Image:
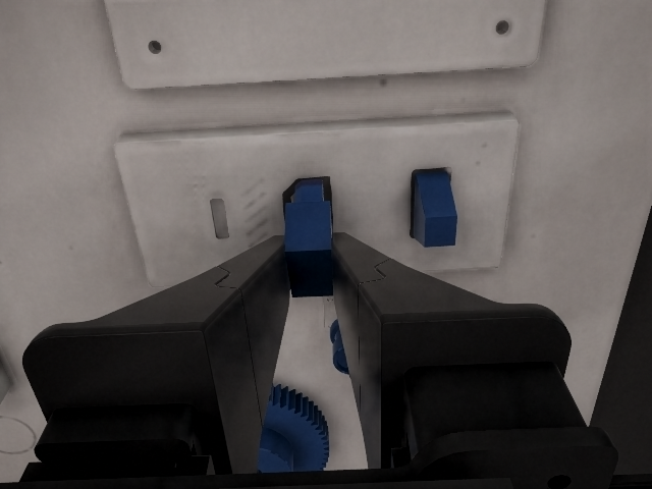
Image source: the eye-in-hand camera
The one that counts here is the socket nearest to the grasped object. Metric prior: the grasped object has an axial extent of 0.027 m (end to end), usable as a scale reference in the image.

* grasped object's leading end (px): (310, 199)
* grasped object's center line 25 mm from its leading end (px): (310, 268)
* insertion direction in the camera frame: [-0.03, -0.52, 0.85]
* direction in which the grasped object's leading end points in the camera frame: [-0.02, -0.78, 0.62]
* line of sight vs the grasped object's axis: 47°
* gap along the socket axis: 0.0048 m
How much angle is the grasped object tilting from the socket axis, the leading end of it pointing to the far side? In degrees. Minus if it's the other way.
-20
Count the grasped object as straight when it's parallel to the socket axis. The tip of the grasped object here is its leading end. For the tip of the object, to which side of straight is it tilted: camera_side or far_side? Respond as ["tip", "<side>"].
["tip", "camera_side"]
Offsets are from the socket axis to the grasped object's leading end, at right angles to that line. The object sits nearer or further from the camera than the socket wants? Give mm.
Nearer, 6.7 mm.
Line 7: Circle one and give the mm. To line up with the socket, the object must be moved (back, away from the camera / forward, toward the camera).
Back, away from the camera, 6.7 mm
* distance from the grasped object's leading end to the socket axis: 0.0068 m
